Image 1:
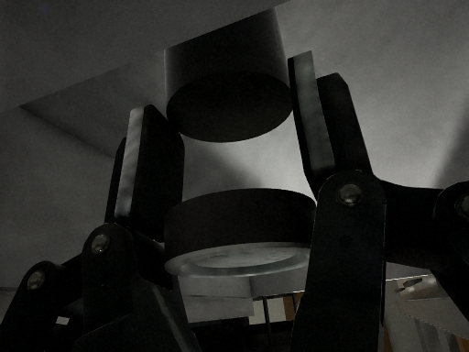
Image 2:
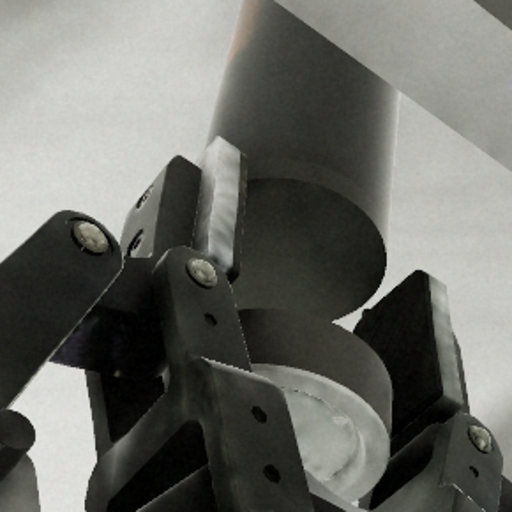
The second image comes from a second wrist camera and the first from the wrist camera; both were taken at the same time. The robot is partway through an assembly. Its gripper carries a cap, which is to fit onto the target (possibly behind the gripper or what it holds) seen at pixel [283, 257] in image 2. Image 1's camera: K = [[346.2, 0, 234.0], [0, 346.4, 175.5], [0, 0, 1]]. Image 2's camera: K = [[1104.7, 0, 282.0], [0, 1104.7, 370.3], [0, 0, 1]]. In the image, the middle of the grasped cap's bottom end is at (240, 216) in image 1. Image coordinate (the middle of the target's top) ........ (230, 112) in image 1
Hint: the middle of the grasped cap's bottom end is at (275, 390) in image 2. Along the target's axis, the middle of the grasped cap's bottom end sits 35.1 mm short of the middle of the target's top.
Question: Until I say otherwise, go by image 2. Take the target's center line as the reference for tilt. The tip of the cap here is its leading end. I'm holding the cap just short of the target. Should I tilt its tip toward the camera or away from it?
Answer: Toward the camera.

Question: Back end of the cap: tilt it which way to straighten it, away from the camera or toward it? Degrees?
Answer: Away from the camera, 2°

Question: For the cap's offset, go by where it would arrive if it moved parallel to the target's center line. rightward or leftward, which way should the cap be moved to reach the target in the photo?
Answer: leftward

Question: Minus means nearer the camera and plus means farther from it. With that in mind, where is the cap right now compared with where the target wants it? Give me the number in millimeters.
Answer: -2.6 mm

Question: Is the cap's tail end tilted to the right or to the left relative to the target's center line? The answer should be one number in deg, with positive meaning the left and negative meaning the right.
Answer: -1
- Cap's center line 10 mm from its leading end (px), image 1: (243, 253)
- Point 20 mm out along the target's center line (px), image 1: (237, 170)
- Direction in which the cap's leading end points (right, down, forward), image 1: [-0.08, -0.91, 0.41]
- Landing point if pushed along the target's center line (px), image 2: (295, 249)
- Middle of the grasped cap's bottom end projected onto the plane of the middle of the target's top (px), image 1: (228, 107)

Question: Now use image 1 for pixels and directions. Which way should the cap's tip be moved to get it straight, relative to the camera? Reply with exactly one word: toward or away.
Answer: toward

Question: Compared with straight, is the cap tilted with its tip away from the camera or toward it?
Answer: It's tilted with its tip away from the camera.
